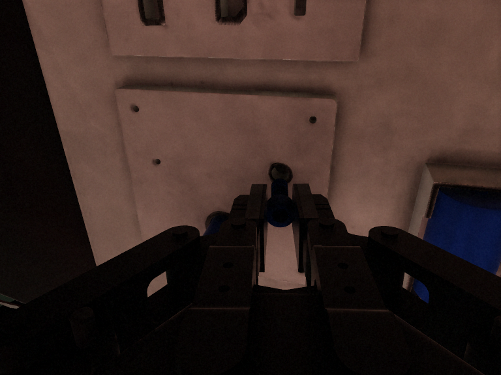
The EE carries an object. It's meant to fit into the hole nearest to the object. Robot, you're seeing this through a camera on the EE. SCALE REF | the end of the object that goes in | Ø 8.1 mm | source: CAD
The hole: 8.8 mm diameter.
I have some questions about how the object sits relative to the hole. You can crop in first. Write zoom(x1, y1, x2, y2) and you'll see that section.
zoom(220, 150, 320, 250)
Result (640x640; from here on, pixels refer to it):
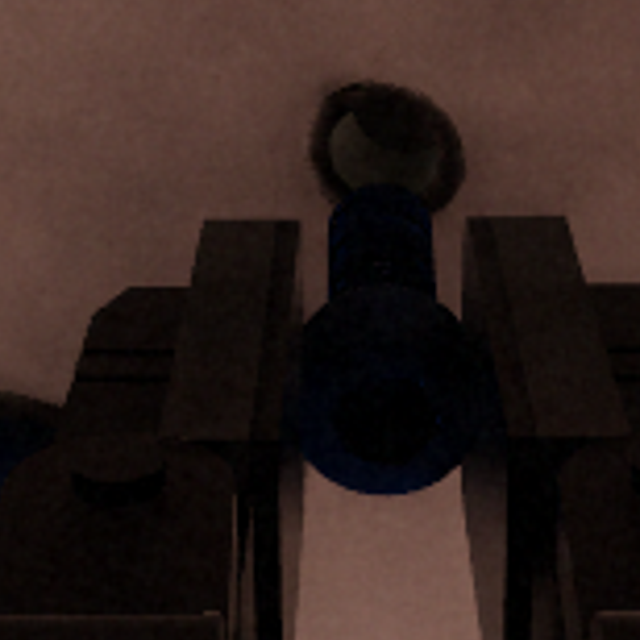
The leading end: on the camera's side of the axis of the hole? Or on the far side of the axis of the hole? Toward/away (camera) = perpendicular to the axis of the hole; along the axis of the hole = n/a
far side
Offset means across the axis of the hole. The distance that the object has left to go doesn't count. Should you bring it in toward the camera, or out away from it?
In toward the camera
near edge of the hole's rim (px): (401,108)
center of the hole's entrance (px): (383,155)
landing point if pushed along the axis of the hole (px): (388,202)
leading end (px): (379,226)
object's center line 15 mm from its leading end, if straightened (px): (344,319)
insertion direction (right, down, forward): [0.24, -0.46, 0.85]
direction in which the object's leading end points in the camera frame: [0.06, -0.48, 0.88]
